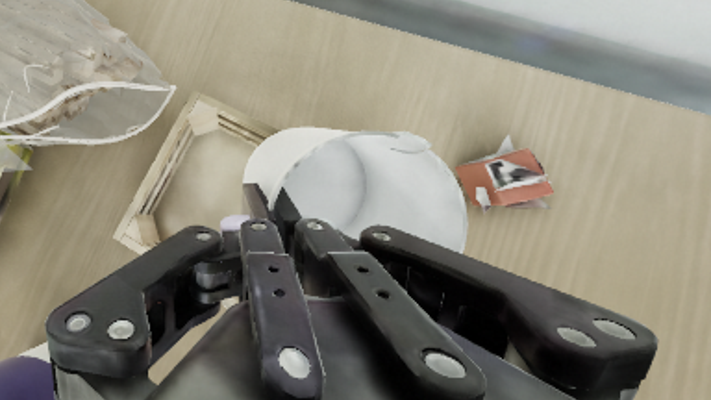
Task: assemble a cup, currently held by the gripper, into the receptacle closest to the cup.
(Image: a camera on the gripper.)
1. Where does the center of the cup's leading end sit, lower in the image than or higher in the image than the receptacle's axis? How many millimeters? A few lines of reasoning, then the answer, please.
Leading end at [298, 182], receptacle at [265, 222]
Gap along the axis ≈ 10.9 mm
Pushed straight in, it lands at [295, 184]
Its miss has a component of 38.0 px toward the top of the picture
Scale that way ≈ 1.67 px/mm
Offset = 38.0 / 1.67 = 22.8 mm
Final answer: 22.8 mm higher

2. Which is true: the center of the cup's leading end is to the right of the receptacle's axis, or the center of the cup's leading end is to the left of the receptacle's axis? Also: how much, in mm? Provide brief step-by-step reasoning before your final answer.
Leading end at [298, 182], receptacle at [265, 222]
Gap along the axis ≈ 10.9 mm
Pushed straight in, it lands at [295, 184]
Its miss has a component of 32.1 px to the right
Scale that way ≈ 1.7 px/mm
Offset = 32.1 / 1.7 = 18.9 mm
Final answer: 18.9 mm right

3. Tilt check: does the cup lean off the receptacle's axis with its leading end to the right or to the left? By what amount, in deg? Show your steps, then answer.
Leading end at [298, 182]
50 mm back along its center line: [331, 206]
If it were straight, that would be at [318, 172]
The difference has a component of 12.5 px to the right
At about 2.32 px/mm, that's 12.5 / 2.32 = 5.4 mm
Its tail end leans asin(5.4 / 50) = 6° that way, so its leading end points to the left
Final answer: 6° left

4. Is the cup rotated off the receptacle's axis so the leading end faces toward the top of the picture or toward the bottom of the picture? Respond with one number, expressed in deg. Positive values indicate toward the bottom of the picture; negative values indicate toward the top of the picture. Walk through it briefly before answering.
Leading end at [298, 182]
50 mm back along its center line: [331, 206]
If it were straight, that would be at [318, 172]
The difference has a component of 34.1 px toward the bottom of the picture
At about 2.23 px/mm, that's 34.1 / 2.23 = 15.3 mm
Its tail end leans asin(15.3 / 50) = 18° that way, so its leading end points toward the top of the picture
Final answer: -18
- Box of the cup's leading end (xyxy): [243, 127, 355, 236]
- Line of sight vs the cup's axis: 20°
